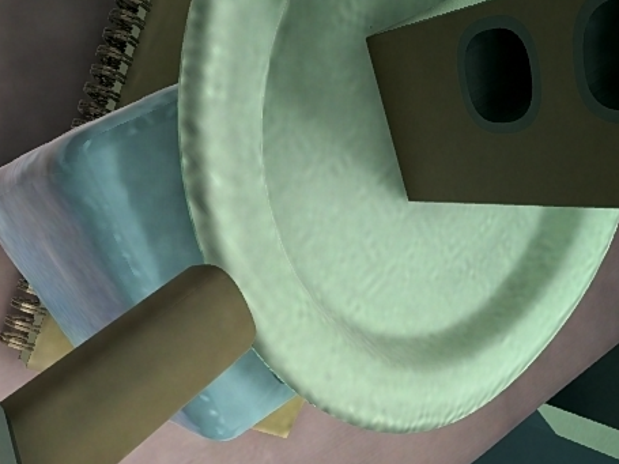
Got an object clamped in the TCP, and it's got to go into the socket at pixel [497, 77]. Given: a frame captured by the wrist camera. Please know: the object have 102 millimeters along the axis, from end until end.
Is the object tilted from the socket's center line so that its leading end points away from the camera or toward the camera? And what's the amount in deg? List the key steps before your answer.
If it were straight, the object would be seen about 70° from end-on
It's seen about 63° from end-on
Its back end leans 70 - 63 = 7° toward the camera, so its leading end points away from the camera
Answer: away, 7°
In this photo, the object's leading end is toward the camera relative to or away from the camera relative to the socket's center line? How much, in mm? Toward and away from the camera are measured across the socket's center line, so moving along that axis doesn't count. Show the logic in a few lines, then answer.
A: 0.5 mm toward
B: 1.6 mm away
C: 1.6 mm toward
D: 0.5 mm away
Leading end at (226, 303), socket at (497, 77)
Gap along the axis ≈ 86.9 mm
Pushed straight in, it lands at (525, 117)
Its miss has a component of 6.2 px toward the camera
Scale that way ≈ 3.84 px/mm
Offset = 6.2 / 3.84 = 1.6 mm
Answer: C
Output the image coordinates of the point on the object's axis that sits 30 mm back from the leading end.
(90, 410)
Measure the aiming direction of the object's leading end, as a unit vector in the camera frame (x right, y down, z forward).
[0.67, -0.56, 0.48]
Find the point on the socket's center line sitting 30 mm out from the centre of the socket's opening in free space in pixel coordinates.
(409, 127)
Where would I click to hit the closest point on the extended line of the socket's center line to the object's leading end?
(191, 250)
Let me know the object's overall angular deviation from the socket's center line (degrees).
9°
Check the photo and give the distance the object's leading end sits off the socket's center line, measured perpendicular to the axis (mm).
11.3 mm
